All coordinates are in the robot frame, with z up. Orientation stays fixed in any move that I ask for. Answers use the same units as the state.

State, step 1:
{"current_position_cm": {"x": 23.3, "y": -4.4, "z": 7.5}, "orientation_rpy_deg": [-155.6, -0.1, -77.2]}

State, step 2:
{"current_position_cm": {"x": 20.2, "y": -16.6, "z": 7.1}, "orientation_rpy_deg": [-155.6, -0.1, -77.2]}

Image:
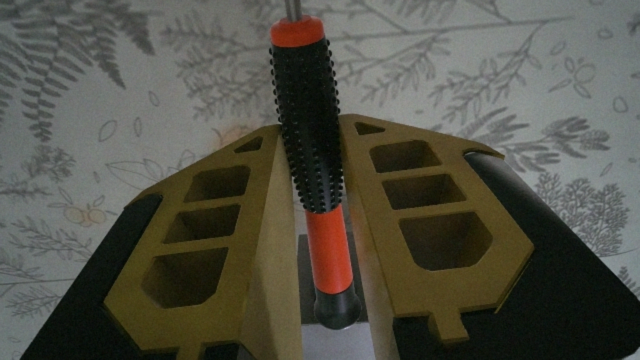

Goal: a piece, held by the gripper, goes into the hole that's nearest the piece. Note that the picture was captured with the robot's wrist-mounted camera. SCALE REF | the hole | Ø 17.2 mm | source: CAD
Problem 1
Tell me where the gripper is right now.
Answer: {"x": 20.2, "y": -16.6, "z": 7.1}
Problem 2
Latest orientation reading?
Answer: [-155.6, -0.1, -77.2]
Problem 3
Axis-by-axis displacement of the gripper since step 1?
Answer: {"x": -3.1, "y": -12.2, "z": -0.4}
